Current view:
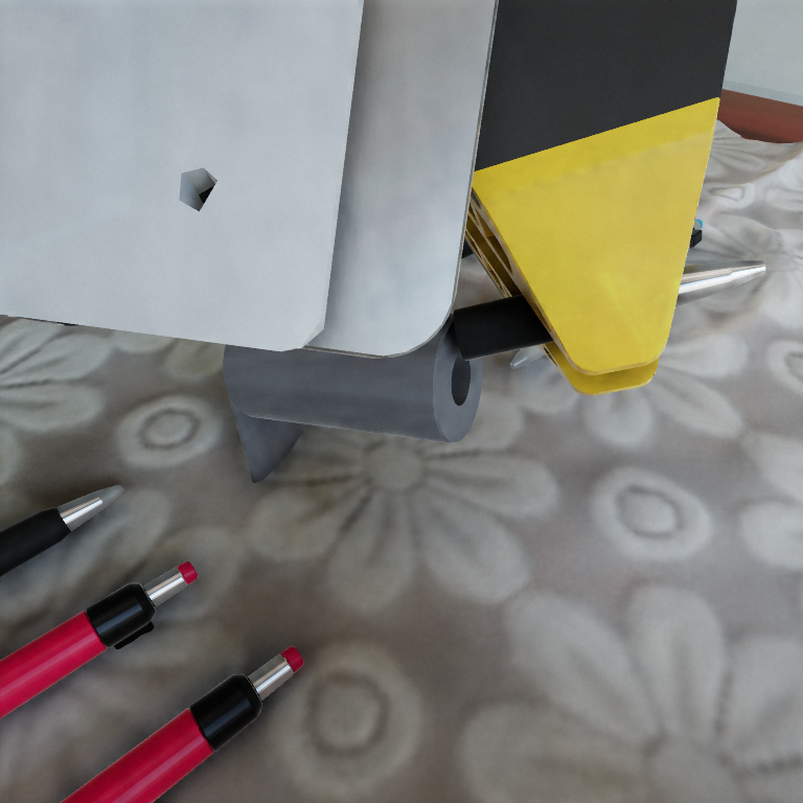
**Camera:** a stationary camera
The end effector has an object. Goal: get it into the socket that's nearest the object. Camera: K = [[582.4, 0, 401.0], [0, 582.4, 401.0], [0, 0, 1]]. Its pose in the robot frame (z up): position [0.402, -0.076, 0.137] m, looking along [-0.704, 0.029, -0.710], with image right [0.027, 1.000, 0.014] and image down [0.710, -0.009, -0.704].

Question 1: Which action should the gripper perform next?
Swing the object's tail end 15° down in the image and 11° toward the camera, pivoting on its leading end. Shift the object 9.2 mm down in the image and 7.9 mm away from the camera. Then slide it straight in.
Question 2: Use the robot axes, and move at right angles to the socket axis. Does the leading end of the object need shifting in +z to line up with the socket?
no
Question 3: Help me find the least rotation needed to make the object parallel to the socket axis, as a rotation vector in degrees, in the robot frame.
[-3, 7, -17]
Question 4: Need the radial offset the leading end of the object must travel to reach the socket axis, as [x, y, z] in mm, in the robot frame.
[0.8, 3.2, -11.7]
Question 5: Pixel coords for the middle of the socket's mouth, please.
[461, 379]
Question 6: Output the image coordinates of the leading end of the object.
[460, 335]
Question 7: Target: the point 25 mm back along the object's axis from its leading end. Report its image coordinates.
[587, 306]
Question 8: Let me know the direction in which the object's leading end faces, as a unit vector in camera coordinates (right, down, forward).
[-0.94, 0.19, 0.29]
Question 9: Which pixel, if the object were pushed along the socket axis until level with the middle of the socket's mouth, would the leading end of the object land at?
[450, 334]
